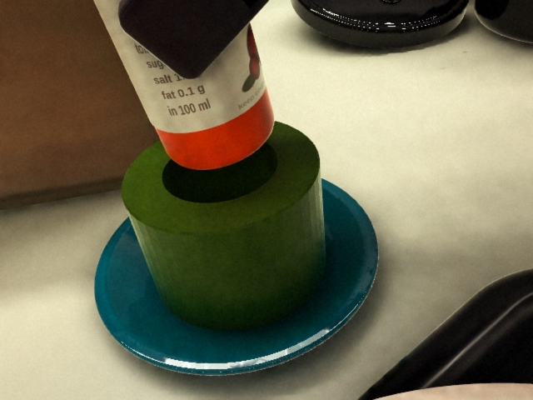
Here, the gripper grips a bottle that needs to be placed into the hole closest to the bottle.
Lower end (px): [222, 139]
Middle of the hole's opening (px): [219, 166]
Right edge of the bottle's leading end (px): [273, 123]
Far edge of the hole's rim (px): [214, 137]
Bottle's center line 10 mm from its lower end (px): [211, 110]
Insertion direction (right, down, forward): [0.12, 0.78, 0.62]
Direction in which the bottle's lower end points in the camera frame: [0.24, 0.73, 0.64]
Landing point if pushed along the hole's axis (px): [227, 163]
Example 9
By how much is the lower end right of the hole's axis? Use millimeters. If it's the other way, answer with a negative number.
2
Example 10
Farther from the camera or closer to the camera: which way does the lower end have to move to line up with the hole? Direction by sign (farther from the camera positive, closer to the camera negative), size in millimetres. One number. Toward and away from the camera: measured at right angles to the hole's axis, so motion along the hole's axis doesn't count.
-1
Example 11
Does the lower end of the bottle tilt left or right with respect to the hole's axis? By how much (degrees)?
7° right
